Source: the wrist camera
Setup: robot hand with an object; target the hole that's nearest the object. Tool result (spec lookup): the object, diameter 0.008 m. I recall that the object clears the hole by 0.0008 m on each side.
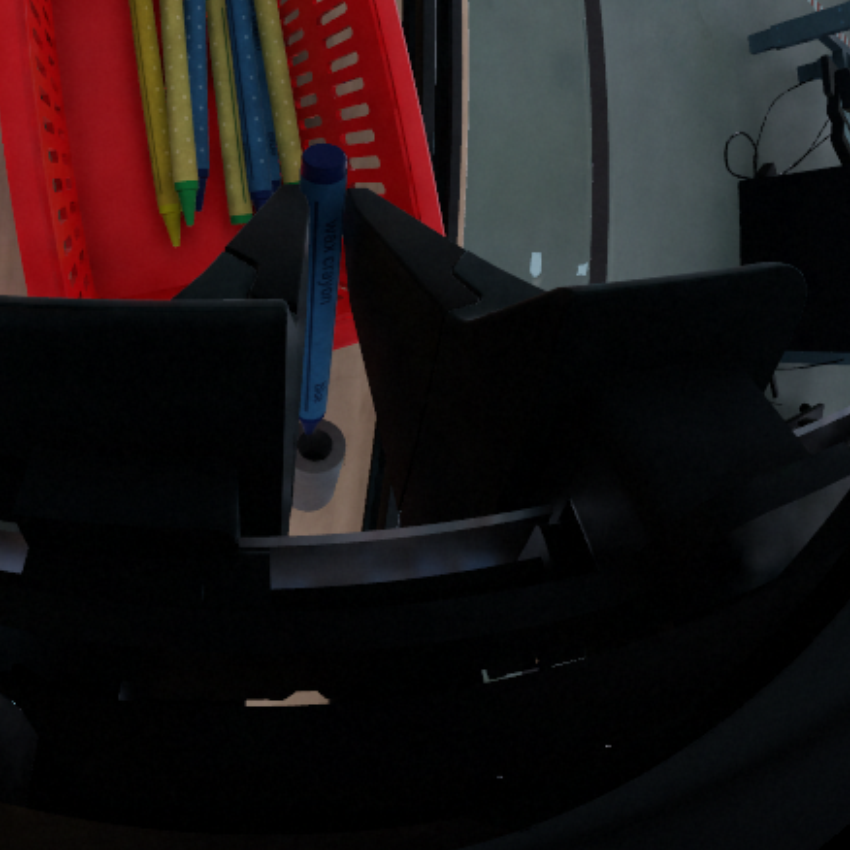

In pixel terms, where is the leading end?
x=308, y=432

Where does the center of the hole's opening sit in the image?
x=315, y=445

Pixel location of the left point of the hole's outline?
x=297, y=442

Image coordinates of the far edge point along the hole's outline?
x=317, y=429

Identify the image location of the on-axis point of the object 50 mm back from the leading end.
x=316, y=317

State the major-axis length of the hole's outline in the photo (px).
36 px

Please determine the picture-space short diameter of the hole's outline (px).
32 px

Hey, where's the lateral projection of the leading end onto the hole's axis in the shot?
x=315, y=442

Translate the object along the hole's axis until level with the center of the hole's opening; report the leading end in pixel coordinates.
x=308, y=435

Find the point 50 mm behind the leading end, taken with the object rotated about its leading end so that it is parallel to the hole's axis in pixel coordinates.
x=319, y=339

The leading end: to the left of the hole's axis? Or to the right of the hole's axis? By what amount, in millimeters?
left, 2.2 mm

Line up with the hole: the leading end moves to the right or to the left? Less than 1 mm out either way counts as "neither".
right

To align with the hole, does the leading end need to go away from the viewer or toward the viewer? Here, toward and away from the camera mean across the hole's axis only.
toward

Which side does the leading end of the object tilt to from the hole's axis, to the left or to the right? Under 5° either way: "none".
none

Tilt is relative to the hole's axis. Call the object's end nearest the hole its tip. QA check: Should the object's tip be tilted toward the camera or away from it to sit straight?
The tip should be tilted 6° away from the camera.

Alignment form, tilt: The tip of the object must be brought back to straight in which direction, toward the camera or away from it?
The tip must be brought back 6° away from the camera.
